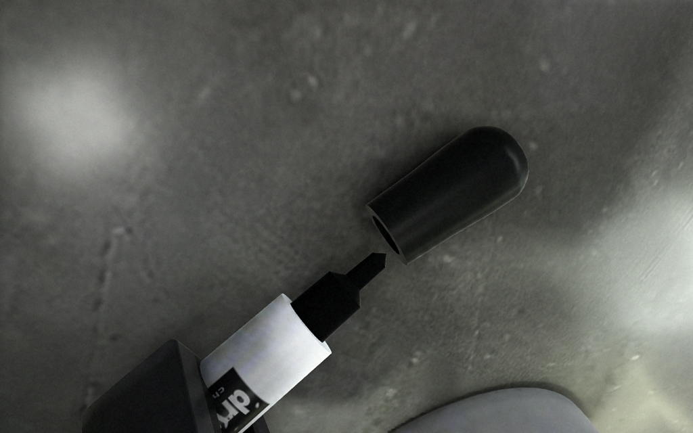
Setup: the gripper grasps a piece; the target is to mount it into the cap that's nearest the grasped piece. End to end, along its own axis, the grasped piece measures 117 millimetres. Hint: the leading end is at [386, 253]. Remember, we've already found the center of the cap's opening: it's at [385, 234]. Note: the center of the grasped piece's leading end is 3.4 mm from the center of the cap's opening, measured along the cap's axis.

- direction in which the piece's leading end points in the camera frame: [0.76, -0.64, 0.12]
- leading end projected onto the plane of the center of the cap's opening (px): [400, 244]

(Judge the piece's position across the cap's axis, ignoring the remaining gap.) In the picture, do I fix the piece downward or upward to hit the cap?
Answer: Fix it upward in the picture.

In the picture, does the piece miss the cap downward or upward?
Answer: It misses downward in the picture.
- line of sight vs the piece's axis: 82°
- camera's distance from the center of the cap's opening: 10.3 cm

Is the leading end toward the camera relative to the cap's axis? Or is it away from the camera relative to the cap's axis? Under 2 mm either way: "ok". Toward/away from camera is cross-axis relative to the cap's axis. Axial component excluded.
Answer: toward

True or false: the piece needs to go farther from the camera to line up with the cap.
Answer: True
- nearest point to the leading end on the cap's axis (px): [373, 243]

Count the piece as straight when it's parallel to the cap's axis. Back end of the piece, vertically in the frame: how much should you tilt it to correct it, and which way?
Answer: 7°, up

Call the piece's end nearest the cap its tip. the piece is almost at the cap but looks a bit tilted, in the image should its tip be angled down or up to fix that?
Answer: its tip should be angled down.
